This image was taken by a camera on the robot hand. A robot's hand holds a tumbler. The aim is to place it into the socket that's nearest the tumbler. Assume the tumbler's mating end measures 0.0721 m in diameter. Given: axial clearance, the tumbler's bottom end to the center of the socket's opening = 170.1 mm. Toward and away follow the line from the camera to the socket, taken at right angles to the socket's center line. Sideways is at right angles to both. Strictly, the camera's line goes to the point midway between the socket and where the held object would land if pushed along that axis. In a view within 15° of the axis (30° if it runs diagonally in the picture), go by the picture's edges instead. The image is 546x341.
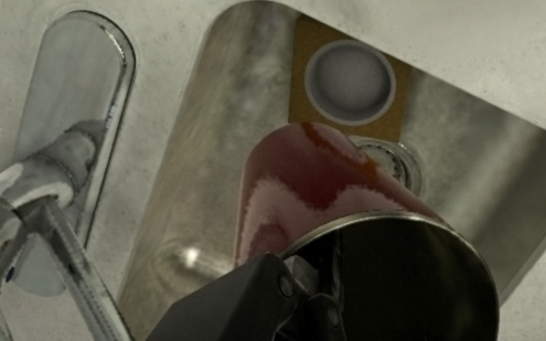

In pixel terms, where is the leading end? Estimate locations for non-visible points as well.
(303, 179)
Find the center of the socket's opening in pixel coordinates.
(349, 84)
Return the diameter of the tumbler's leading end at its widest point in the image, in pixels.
123 px
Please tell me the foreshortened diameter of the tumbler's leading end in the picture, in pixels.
110 px
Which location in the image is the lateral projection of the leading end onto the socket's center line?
(301, 193)
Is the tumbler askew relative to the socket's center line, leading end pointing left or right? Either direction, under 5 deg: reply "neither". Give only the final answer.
Left
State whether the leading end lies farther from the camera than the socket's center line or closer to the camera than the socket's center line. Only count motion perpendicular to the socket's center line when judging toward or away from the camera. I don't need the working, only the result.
Closer
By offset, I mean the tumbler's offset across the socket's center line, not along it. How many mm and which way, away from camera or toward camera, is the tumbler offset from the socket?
9.8 mm toward the camera.
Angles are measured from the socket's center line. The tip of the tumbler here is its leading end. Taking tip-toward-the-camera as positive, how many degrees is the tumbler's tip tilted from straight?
-20.4 degrees
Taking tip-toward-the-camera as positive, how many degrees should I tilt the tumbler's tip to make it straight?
20.4 degrees
